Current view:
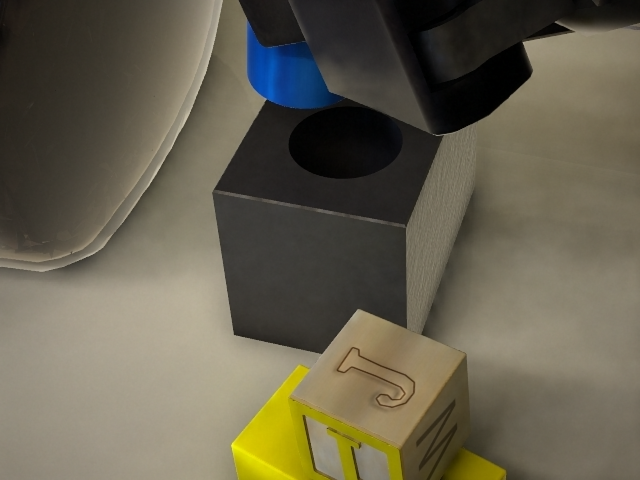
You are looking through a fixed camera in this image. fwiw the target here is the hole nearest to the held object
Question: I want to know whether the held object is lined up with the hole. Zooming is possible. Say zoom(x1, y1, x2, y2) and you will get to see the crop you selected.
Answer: zoom(190, 0, 490, 300)
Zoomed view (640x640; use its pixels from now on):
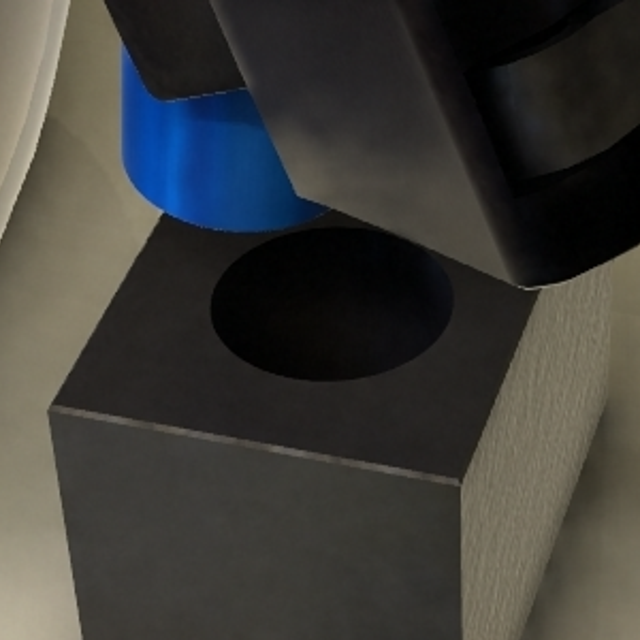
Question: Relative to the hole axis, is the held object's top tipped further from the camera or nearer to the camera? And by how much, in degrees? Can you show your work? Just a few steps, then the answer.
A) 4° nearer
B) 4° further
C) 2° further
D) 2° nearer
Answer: If it were straight, the held object would be seen about 54° from end-on
It's seen about 52° from end-on
Its top leans 54 - 52 = 2° nearer to the camera, so its leading end points further from the camera
=> D
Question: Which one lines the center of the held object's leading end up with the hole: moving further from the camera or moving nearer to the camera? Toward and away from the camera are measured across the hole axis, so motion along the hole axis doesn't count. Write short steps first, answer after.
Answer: Leading end at (241, 158), hole at (331, 301)
Gap along the axis ≈ 21.2 mm
Pushed straight in, it lands at (252, 293)
Its miss has a component of 13.5 px further from the camera
Scale that way ≈ 4.97 px/mm
Offset = 13.5 / 4.97 = 2.7 mm
=> nearer
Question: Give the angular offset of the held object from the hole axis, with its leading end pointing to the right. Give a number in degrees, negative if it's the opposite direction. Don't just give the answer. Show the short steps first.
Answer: Leading end at (241, 158)
10 mm back along its center line: (244, 91)
If it were straight, that would be at (236, 89)
The difference has a component of 8.2 px to the right
At about 8.38 px/mm, that's 8.2 / 8.38 = 1.0 mm
Its top leans asin(1.0 / 10) = 6° that way, so its leading end points to the left
=> -6
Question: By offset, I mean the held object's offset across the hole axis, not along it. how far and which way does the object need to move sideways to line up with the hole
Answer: 10.0 mm right
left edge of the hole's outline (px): (209, 309)
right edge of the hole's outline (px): (453, 293)
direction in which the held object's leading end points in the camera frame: [-0.04, 0.70, 0.72]
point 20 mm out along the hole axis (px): (325, 174)
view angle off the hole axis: 51°
